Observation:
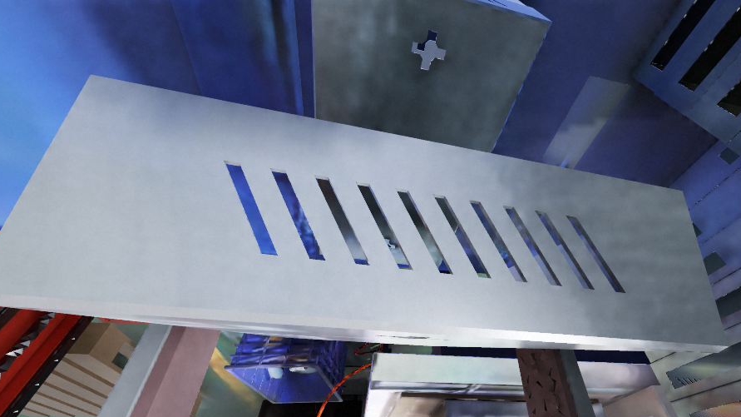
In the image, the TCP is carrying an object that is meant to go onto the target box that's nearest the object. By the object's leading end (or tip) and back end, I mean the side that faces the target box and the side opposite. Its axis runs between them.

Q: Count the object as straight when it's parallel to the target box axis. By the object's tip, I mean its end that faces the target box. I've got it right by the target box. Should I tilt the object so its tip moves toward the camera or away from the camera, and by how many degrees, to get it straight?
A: Tip away from the camera, 23°
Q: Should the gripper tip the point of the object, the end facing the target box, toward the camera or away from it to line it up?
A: Away from it
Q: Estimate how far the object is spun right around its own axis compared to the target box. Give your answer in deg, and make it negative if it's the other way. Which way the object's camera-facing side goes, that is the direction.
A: 1
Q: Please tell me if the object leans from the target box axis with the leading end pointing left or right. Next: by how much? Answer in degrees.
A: right, 2 degrees
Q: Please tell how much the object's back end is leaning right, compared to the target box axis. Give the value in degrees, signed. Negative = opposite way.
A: -2
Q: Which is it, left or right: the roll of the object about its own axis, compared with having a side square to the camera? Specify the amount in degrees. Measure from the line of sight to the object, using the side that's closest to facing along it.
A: right, 6 degrees
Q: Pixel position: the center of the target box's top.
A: (399, 174)
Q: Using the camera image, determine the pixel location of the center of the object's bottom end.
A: (381, 268)
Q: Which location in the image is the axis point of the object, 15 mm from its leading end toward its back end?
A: (377, 305)
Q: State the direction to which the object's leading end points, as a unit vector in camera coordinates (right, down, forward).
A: [0.05, -0.94, 0.34]
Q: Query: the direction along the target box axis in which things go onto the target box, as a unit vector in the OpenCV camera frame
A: [-0.02, -0.74, 0.68]
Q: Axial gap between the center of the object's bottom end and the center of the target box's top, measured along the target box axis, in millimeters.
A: 66.4 mm
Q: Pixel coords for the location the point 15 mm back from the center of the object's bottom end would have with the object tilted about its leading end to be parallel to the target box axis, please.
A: (379, 300)
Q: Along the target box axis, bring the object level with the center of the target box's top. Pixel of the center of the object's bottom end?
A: (388, 173)
